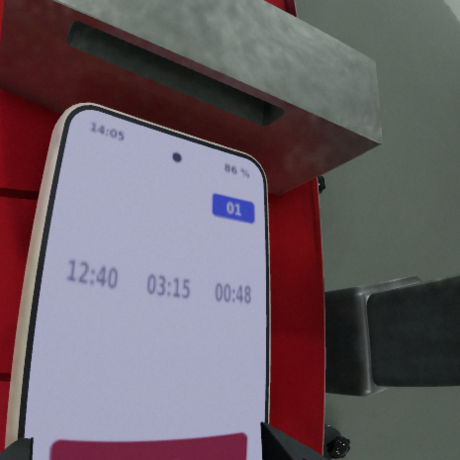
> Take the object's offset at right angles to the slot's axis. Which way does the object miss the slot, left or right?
right
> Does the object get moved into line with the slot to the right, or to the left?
left
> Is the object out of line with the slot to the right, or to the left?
right
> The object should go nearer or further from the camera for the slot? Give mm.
Nearer, 7 mm.
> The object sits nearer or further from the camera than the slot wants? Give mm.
Further, 7 mm.
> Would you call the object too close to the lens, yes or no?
No
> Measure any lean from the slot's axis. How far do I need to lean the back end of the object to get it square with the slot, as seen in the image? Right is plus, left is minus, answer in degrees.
-8°
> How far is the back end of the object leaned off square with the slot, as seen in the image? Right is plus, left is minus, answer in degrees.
8°
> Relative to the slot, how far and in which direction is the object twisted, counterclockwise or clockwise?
It's twisted 7° clockwise.
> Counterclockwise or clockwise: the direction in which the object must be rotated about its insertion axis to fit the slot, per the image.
counterclockwise
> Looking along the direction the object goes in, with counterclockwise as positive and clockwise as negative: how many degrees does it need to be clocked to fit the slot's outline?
7°
